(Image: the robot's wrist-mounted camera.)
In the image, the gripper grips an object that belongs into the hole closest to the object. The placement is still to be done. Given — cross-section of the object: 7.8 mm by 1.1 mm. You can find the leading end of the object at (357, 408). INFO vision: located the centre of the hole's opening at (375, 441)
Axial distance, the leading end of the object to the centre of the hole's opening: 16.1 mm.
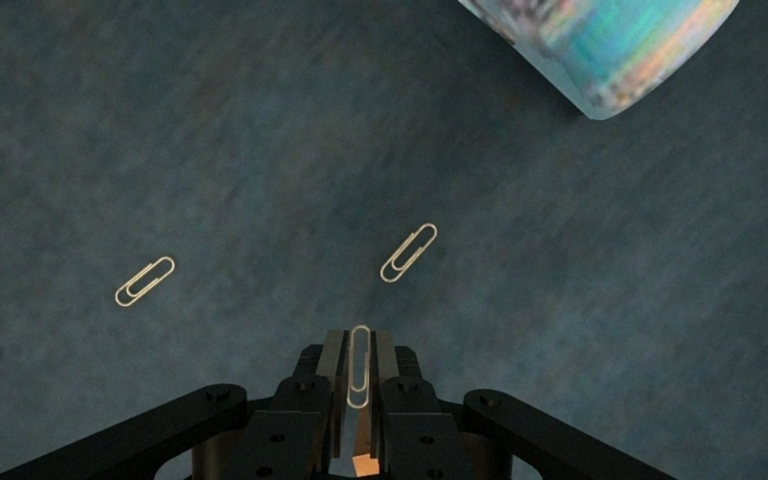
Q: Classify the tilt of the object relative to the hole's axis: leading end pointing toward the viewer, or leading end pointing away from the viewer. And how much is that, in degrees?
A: 3.1° away
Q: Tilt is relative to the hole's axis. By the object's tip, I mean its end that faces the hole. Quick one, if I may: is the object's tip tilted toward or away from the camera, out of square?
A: Away
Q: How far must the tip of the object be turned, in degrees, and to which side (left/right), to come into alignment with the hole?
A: 15.6 degrees, right
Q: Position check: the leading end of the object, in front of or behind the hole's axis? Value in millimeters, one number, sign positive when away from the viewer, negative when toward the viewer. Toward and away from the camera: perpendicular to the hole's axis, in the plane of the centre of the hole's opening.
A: -5
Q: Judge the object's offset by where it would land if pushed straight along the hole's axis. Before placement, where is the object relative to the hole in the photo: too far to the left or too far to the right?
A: It's too far to the left.
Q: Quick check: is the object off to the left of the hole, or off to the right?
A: It's off to the left.
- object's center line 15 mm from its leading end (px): (358, 365)
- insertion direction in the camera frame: [0.24, 0.96, 0.16]
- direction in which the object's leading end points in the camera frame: [-0.04, 0.98, 0.17]
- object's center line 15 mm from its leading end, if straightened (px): (346, 366)
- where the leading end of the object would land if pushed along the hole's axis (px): (369, 451)
